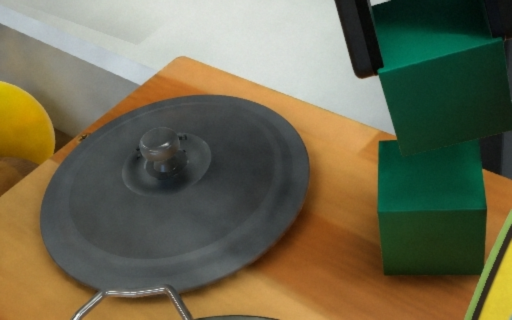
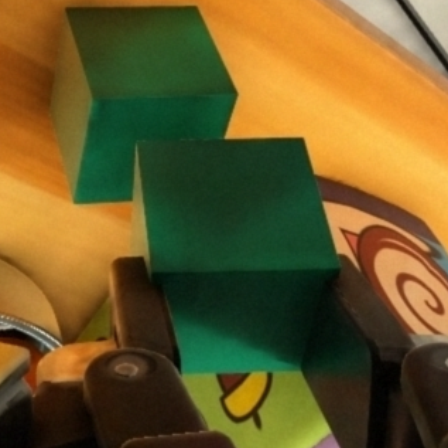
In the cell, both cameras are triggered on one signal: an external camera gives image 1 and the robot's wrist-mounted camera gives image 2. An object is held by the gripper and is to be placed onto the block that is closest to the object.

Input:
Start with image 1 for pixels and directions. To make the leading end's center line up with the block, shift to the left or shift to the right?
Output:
Left
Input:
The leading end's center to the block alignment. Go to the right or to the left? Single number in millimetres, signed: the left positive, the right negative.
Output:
5.1
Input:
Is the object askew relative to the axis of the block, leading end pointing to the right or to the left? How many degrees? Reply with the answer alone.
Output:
9 degrees right
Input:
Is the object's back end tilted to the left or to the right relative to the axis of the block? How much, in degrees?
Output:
9 degrees left
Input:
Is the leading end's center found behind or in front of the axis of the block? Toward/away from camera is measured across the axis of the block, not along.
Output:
Behind
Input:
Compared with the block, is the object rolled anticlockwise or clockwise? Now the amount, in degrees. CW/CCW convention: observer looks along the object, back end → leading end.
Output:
7 degrees anticlockwise
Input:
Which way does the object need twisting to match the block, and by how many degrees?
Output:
Clockwise, 7°
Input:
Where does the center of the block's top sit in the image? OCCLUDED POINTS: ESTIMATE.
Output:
(429, 172)
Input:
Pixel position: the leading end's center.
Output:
(447, 108)
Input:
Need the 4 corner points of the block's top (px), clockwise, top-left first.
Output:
(377, 139), (478, 135), (488, 209), (376, 212)
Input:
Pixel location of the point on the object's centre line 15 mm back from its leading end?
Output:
(438, 66)
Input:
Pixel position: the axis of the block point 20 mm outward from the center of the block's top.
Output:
(428, 119)
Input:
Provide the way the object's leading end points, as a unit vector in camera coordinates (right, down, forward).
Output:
[0.33, 0.68, 0.66]
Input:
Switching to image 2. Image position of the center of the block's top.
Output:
(153, 151)
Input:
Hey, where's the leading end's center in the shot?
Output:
(212, 194)
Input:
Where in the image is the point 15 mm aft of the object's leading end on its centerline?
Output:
(223, 257)
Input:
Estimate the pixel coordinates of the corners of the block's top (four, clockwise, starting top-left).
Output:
(92, 97), (240, 93), (206, 199), (72, 206)
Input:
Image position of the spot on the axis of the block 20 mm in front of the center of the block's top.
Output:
(180, 226)
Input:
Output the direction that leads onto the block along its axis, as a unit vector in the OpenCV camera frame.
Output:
[-0.18, -0.70, 0.69]
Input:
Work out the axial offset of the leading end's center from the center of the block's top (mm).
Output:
18.3
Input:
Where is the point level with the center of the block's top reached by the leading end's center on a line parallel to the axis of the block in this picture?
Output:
(185, 127)
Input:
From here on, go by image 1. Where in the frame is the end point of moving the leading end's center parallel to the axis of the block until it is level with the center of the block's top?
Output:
(447, 156)
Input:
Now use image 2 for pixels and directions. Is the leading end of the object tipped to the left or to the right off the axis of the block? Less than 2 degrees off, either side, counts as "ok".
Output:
Right
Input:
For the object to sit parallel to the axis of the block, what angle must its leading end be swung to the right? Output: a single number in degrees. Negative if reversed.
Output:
-9
